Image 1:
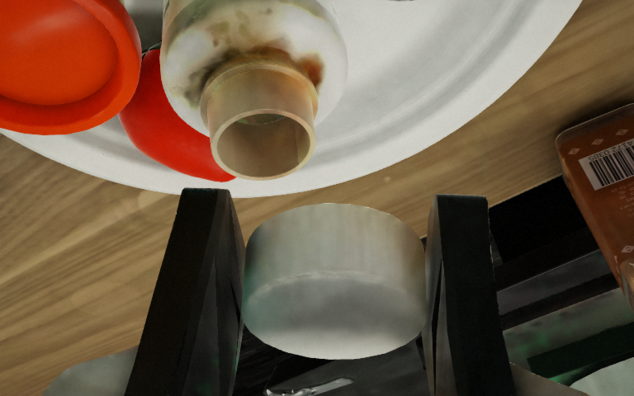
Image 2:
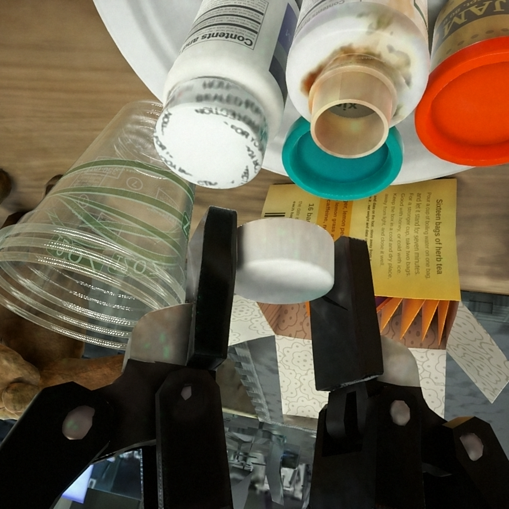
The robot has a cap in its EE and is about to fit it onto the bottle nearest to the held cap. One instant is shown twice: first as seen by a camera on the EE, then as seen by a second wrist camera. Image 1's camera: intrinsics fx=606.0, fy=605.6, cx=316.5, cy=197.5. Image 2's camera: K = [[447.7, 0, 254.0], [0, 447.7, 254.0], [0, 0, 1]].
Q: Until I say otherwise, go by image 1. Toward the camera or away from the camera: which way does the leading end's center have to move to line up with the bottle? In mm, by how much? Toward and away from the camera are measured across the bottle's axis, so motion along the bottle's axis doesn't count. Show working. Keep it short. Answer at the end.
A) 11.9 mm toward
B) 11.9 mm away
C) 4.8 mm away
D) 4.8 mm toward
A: Image 1: leading end at (334,255), bottle at (264,147)
Image 2: leading end at (279,244), bottle at (348,131)
Let g be the gap along the axis, d the offset away from image 1's camera, and s the offset to the right in image 1
s ≈ 9.3 mm
In image 1 it looks 17.6 mm out along the axis: 0.73 g + 0.68 d - 0.04 s = 17.6
In image 2 it looks 29.0 mm out along the axis: 0.67 g - 0.67 d - 0.31 s = 29.0
Solving: g = 35.7 mm, d = -11.9 mm
Answer: B

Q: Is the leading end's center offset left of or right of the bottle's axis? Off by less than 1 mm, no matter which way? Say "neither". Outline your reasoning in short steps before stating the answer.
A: Leading end at (334,255), bottle at (264,147)
Gap along the axis ≈ 35.7 mm
Pushed straight on, it lands at (304,98)
Its miss has a component of 47.4 px right
Scale that way ≈ 5.07 px/mm
Offset = 47.4 / 5.07 = 9.3 mm
Answer: right

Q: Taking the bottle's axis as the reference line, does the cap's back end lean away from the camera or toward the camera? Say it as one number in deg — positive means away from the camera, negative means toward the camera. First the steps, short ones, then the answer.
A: Leading end at (334,255)
10 mm back along its center line: (333,314)
If it were straight, that would be at (345,313)
The difference has a component of 0.5 px toward the camera
At about 3.2 px/mm, that's 0.5 / 3.2 = 0.2 mm
Its back end leans asin(0.2 / 10) = 1° that way, so its leading end points away from the camera
Answer: -1
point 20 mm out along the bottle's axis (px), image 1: (273,226)
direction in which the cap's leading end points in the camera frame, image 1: [0.04, -0.78, 0.62]
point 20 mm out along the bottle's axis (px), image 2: (341,185)
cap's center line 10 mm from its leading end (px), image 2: (279,280)
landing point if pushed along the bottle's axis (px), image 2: (300,145)
